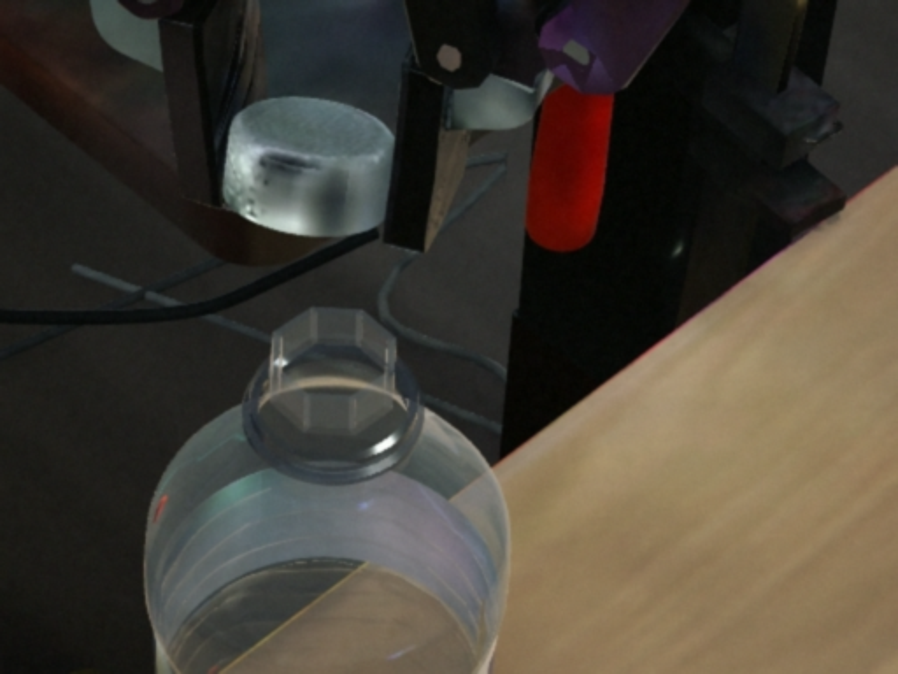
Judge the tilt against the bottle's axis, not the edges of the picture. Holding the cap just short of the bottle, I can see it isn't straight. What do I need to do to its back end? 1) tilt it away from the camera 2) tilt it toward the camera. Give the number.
2
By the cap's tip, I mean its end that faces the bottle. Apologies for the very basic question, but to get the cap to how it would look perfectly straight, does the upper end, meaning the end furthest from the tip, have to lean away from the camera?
No
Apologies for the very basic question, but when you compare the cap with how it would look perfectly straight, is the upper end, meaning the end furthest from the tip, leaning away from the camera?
Yes
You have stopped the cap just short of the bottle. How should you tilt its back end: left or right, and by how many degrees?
Left, 7°
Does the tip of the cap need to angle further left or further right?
Further right
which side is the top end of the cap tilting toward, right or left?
right
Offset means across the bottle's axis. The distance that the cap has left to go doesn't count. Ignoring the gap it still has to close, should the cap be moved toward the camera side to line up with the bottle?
Yes
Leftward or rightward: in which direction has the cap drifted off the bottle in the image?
Leftward
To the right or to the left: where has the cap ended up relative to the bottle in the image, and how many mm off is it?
To the left, 4 mm
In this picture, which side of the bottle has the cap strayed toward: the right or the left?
It has strayed toward the left.
